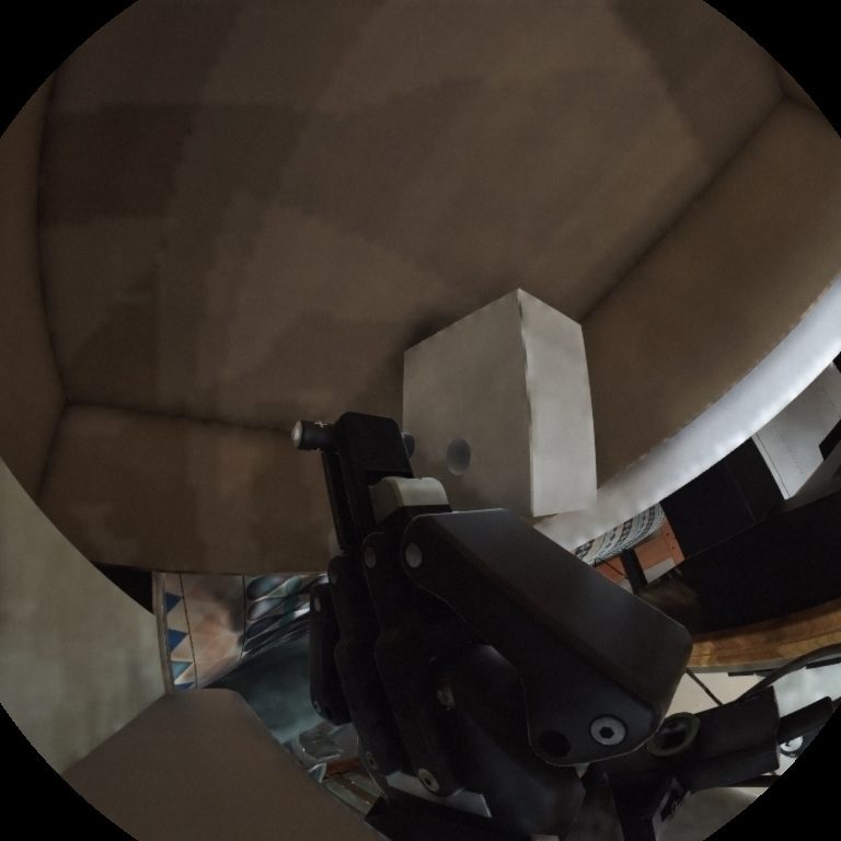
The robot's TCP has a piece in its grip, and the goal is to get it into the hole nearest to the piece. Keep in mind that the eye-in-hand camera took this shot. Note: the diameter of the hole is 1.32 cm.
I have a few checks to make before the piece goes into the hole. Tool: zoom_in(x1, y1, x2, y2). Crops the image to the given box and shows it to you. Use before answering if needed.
zoom_in(370, 380, 500, 510)
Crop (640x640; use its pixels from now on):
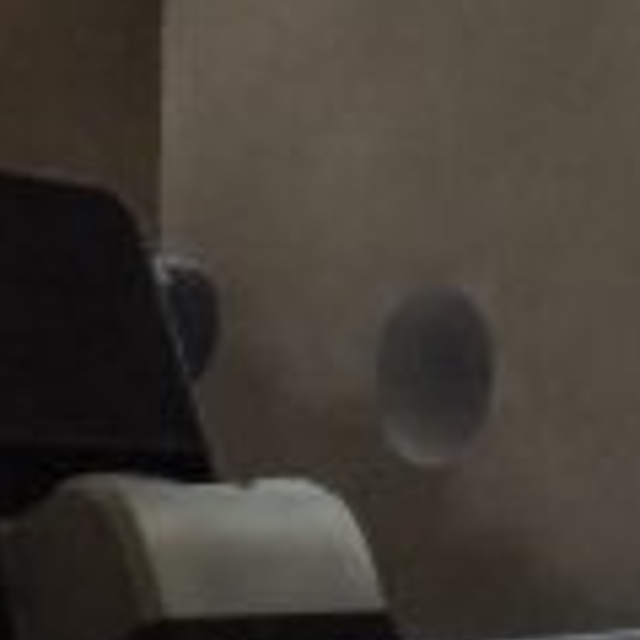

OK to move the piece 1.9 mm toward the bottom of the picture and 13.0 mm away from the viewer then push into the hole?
Not yet. That move goes the wrong way. Tilt the piece's back end 5 deg away from the viewer, pivoting on its leading end. Shift the piece 1.9 mm toward the bottom of the picture and 13.0 mm toward the viewer. Then guide it straight in.
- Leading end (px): [185, 327]
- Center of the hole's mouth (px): [431, 374]
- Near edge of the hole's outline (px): [493, 379]
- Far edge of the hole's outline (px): [374, 369]
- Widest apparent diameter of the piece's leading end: 131 px
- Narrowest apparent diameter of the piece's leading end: 78 px
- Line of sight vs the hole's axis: 49 deg
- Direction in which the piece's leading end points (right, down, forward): [0.77, 0.13, 0.62]
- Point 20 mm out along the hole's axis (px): [201, 356]
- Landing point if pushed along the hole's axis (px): [326, 340]
